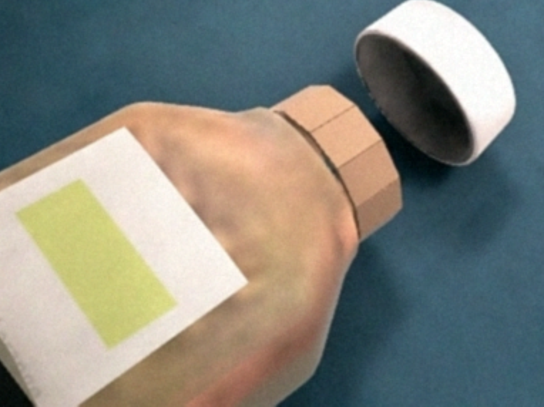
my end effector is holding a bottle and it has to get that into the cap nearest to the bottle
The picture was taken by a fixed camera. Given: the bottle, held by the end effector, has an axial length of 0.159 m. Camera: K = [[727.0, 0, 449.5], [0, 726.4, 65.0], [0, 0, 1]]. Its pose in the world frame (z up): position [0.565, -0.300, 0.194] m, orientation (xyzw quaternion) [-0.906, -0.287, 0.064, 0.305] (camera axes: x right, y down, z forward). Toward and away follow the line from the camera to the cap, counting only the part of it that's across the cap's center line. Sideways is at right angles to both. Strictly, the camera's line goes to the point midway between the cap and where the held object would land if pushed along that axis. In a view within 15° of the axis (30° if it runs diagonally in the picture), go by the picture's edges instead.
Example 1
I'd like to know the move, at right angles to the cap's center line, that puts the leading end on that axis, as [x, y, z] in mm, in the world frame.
[-0.3, 0.0, -1.8]

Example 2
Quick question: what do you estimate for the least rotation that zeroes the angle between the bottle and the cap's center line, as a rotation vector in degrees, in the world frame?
[8, -1, 5]

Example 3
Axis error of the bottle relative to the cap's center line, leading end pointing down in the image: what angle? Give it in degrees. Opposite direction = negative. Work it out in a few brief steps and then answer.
Leading end at (350, 152)
50 mm back along its center line: (145, 286)
If it were straight, that would be at (164, 315)
The difference has a component of 34.2 px up in the image
At about 5.17 px/mm, that's 34.2 / 5.17 = 6.6 mm
Its rear end leans asin(6.6 / 50) = 8° that way, so its leading end points down in the image
Answer: 8

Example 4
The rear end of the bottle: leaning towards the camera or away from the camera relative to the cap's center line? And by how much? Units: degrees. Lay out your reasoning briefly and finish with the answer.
If it were straight, the bottle would be seen about 72° from end-on
It's seen about 67° from end-on
Its rear end leans 72 - 67 = 5° towards the camera, so its leading end points away from the camera
Answer: towards, 5°

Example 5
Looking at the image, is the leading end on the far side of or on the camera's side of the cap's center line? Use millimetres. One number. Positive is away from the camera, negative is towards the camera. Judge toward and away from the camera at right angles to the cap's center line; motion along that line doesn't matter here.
-1.7

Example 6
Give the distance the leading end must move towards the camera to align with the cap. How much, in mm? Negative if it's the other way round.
-1.7

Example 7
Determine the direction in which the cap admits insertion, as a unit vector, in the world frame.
[0.13, 0.99, 0.00]

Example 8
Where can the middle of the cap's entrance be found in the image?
(412, 101)

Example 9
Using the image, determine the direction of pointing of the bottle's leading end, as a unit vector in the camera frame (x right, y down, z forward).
[0.71, -0.44, 0.55]

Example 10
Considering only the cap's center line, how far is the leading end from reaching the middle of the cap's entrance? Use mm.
20.9 mm

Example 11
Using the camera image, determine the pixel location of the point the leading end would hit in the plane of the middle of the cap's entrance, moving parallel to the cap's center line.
(413, 97)
